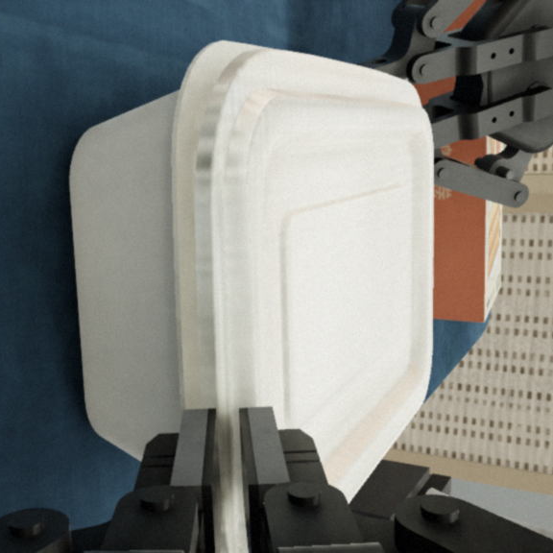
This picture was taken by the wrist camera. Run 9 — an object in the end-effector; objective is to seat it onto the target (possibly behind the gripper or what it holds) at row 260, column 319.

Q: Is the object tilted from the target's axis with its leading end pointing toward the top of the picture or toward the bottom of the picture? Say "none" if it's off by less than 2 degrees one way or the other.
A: none
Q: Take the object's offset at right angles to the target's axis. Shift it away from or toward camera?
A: Away
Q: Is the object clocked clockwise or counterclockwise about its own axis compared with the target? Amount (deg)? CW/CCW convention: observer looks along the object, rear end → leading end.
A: 0 degrees
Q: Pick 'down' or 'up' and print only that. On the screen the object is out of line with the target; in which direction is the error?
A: down
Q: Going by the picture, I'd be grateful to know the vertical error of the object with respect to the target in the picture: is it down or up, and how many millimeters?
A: Down, 7.2 mm
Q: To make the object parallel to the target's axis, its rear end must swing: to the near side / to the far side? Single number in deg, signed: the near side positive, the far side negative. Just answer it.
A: -1
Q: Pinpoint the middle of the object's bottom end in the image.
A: (346, 284)
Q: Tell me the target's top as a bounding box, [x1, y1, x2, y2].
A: [178, 42, 392, 530]
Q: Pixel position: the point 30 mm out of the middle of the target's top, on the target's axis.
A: (413, 265)
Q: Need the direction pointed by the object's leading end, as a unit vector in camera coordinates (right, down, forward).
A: [-0.87, -0.05, 0.49]
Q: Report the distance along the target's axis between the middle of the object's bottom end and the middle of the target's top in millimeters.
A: 12.7 mm
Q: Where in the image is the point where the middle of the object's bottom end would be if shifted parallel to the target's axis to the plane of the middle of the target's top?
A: (307, 282)
